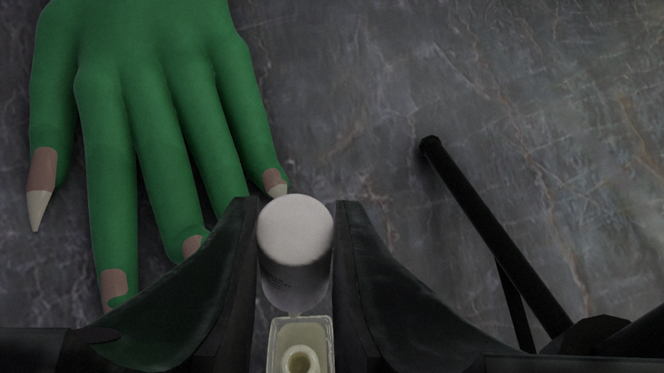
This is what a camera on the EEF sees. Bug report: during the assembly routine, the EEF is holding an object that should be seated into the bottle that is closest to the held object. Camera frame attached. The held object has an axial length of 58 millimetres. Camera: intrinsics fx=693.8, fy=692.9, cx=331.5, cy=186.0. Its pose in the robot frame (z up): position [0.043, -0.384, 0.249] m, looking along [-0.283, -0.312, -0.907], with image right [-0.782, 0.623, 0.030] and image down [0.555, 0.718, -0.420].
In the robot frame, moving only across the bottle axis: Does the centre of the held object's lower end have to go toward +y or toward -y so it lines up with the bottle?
+y
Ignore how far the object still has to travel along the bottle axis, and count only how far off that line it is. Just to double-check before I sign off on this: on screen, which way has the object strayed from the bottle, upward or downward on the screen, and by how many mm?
Upward, 9.4 mm
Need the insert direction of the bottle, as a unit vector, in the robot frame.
[0.00, 0.00, -1.00]
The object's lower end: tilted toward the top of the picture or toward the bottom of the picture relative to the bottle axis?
down
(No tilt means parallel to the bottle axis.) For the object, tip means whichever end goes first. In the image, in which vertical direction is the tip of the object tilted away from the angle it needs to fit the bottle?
Down
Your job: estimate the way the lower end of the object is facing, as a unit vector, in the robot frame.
[0.03, 0.02, -1.00]
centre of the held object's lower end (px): (295, 314)
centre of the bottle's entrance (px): (299, 363)
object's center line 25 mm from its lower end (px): (295, 283)
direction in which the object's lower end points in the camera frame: [-0.04, 0.45, 0.89]
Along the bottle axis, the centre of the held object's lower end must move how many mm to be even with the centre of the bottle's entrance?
Hard to tell when looking along the axis: roughly 14 to 35 mm. A look from the side would help.
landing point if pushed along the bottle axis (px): (296, 331)
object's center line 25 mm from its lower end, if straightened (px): (293, 287)
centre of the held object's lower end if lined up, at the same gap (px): (298, 349)
